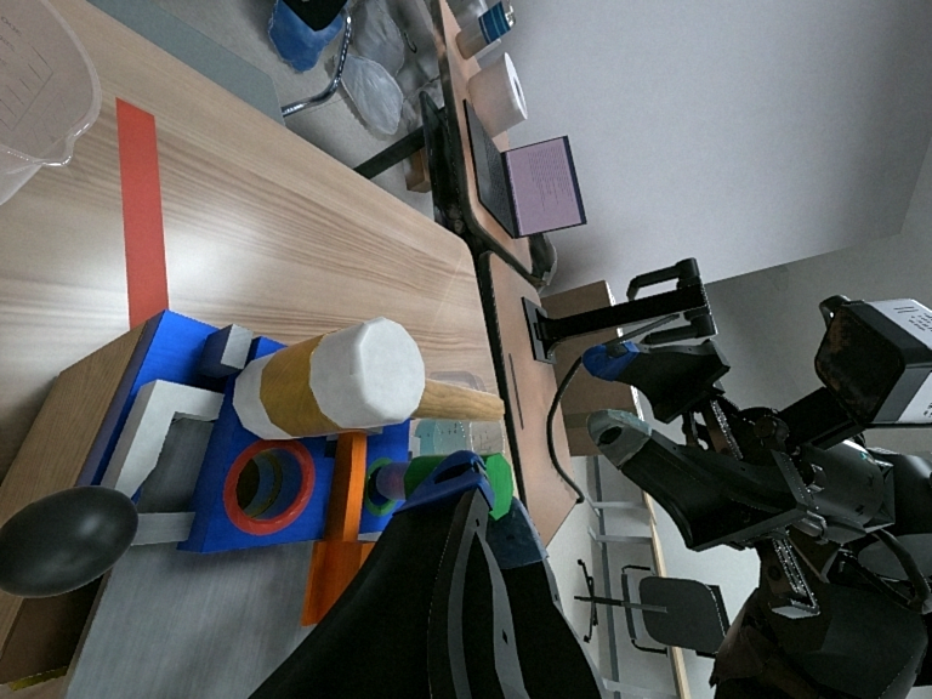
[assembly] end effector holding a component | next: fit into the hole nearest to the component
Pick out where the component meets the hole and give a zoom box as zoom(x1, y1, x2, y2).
zoom(350, 410, 480, 540)
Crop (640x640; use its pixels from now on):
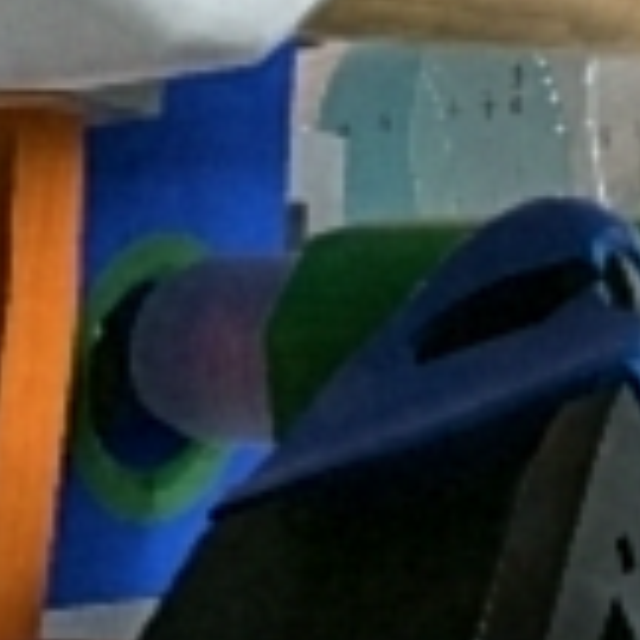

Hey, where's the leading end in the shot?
(187, 343)

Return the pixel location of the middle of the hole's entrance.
(163, 374)

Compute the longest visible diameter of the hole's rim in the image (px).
213 px

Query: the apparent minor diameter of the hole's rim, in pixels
135 px

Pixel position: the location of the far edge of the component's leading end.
(245, 342)

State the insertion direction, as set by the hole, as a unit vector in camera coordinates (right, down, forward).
[-0.86, 0.21, 0.46]

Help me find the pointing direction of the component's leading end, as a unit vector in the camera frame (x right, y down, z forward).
[-0.79, 0.20, 0.58]

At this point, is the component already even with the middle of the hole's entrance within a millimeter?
No

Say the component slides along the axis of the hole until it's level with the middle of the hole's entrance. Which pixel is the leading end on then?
(146, 345)

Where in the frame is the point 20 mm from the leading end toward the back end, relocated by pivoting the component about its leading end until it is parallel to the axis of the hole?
(348, 336)

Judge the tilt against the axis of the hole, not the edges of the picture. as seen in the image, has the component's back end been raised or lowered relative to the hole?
it's been lowered.

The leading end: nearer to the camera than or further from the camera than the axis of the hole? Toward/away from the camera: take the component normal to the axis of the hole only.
Nearer

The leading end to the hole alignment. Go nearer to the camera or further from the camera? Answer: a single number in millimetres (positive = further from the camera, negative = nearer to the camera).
2.6

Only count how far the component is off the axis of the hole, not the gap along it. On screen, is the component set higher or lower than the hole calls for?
higher

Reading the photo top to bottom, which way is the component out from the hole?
Toward the top

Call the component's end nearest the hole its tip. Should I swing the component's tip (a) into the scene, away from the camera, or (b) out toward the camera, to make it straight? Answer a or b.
b

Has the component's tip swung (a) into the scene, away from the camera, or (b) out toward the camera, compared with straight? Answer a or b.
a
